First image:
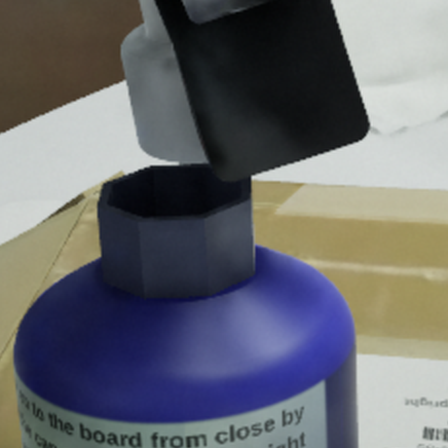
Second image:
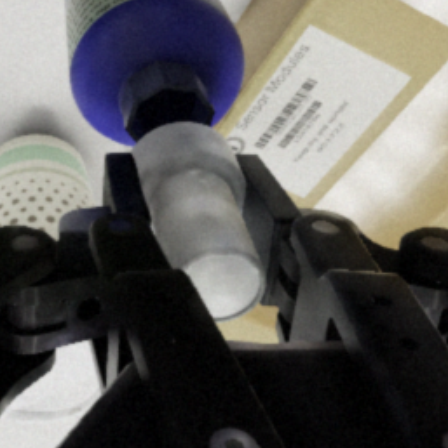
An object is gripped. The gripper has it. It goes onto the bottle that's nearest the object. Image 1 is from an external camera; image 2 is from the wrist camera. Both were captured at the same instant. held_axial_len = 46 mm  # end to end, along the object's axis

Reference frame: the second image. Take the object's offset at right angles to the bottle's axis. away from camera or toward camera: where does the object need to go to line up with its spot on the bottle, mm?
toward camera, 10 mm
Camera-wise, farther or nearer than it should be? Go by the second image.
Farther
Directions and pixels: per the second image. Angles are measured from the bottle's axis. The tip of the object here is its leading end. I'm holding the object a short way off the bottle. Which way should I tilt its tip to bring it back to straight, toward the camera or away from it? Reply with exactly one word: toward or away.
toward
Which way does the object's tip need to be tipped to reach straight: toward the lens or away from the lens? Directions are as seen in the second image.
Toward the lens, by 8°.
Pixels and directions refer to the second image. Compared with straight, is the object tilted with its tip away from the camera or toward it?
It's tilted with its tip away from the camera.
